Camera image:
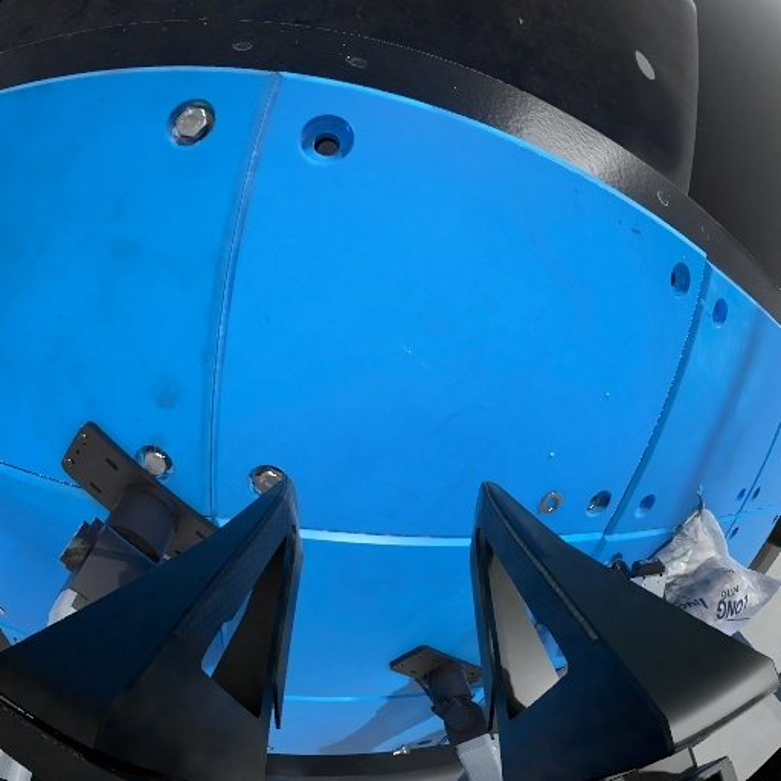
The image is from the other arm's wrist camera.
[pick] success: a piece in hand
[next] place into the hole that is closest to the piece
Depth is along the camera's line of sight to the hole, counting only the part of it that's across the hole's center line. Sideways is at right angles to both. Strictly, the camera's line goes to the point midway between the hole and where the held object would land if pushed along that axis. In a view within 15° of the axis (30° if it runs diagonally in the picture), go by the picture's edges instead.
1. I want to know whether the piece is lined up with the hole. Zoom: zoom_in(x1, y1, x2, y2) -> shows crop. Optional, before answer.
zoom_in(540, 480, 700, 640)
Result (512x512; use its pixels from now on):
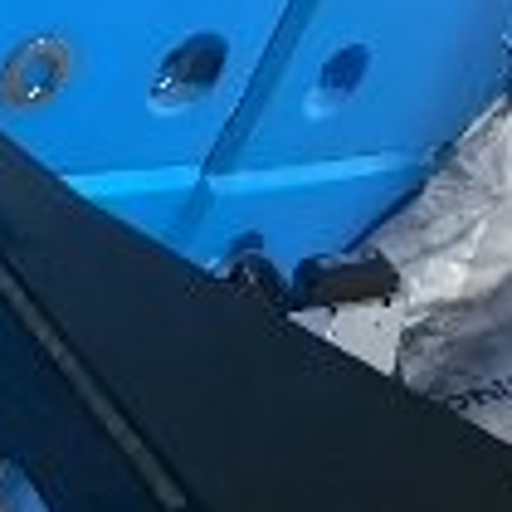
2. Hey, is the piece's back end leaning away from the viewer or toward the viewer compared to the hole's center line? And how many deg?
2° away
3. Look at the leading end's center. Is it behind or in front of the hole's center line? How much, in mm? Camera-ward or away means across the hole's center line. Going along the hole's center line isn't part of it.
Can't tell exactly from this view: probably between 18.0 mm in front and 6.0 mm behind. I'd look again from closer, or from another side.
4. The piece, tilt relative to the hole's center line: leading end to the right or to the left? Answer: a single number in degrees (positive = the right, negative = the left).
+18
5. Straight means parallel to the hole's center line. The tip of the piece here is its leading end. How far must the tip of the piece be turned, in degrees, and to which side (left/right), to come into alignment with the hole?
18 degrees, left
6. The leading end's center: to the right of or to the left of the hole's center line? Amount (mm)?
Can't tell exactly from this view: probably between 7.0 mm left and 3.0 mm right. A closer look or another angle would help.
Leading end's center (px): (233, 266)
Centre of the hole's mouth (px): (233, 261)
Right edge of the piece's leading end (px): (260, 252)
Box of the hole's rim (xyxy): [201, 231, 264, 291]
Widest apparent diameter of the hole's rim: 82 px
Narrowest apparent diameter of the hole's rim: 33 px
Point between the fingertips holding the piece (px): (247, 267)
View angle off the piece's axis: 67°
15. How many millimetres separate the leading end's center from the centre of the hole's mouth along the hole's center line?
Can't tell exactly from this far: about 0 to 41 mm. A closer look would help.
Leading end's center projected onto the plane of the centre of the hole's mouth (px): (228, 260)
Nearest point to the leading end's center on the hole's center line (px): (238, 267)
